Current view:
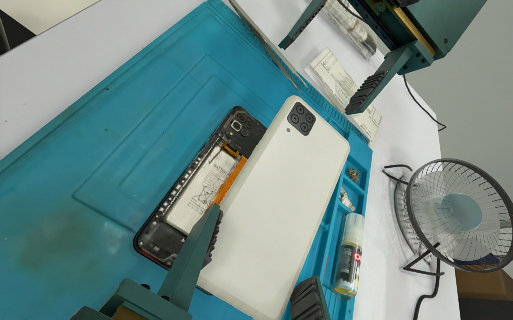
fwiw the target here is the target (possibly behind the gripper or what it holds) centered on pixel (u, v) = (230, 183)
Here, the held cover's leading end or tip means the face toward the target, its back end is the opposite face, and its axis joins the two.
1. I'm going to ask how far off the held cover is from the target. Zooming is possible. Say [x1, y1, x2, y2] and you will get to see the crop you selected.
[110, 10, 420, 320]
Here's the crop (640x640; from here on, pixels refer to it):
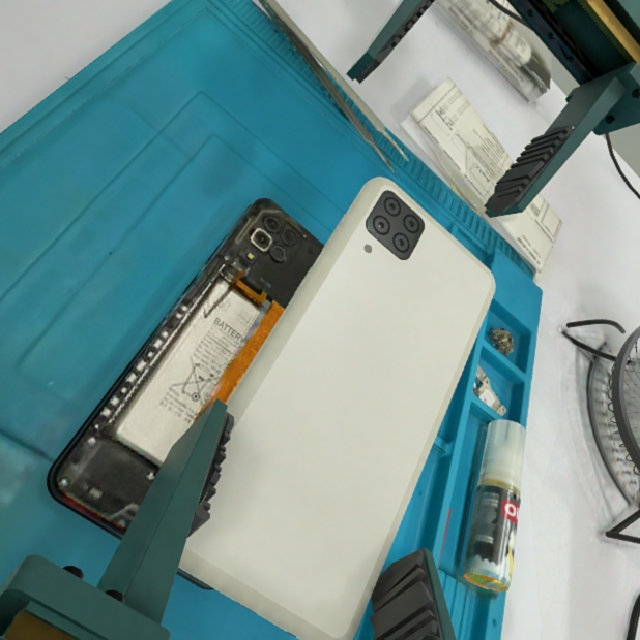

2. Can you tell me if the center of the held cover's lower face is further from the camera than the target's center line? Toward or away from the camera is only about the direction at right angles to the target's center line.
Yes

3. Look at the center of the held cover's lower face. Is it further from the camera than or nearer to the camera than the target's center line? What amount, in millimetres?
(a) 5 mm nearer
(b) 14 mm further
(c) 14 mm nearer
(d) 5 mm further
b

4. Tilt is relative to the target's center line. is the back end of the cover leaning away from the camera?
no

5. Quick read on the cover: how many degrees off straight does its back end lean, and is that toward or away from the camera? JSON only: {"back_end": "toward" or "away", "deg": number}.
{"back_end": "toward", "deg": 9}

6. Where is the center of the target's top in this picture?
(248, 357)

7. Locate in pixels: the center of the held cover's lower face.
(355, 382)

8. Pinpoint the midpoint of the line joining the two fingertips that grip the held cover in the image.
(306, 504)

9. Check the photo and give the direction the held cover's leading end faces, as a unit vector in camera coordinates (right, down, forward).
[-0.45, 0.23, 0.86]

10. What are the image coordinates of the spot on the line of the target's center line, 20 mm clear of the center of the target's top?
(271, 343)

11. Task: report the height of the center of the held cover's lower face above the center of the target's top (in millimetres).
39 mm

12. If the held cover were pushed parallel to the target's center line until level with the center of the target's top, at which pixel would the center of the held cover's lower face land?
(300, 403)
